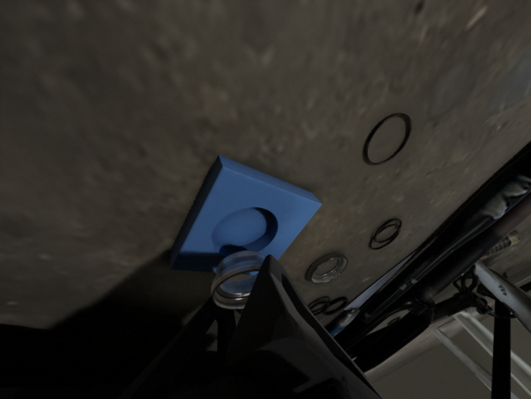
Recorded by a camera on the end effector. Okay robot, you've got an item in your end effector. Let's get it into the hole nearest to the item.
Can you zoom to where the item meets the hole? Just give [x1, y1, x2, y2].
[180, 160, 330, 310]
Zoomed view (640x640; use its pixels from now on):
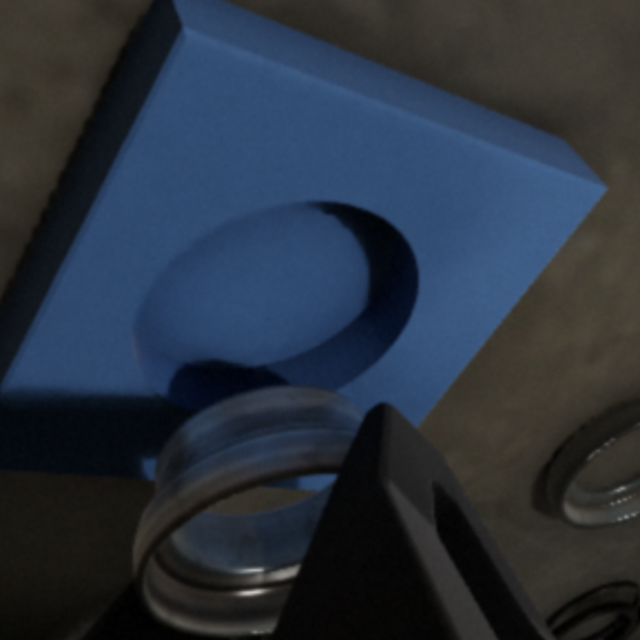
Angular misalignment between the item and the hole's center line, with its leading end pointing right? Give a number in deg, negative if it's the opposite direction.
4
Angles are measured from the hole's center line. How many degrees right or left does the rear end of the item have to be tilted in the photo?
4° right.
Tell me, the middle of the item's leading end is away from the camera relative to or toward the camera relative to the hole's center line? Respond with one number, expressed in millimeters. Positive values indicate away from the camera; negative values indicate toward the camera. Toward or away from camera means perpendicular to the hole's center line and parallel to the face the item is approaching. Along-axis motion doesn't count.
18.9
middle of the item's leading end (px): [265, 455]
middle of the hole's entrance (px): [282, 317]
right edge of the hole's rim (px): [418, 270]
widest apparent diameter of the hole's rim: 298 px
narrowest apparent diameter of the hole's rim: 199 px
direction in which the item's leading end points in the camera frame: [-0.26, -0.59, 0.76]
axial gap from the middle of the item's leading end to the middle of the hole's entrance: 8.9 mm
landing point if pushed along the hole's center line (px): [252, 410]
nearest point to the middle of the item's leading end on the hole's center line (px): [298, 361]
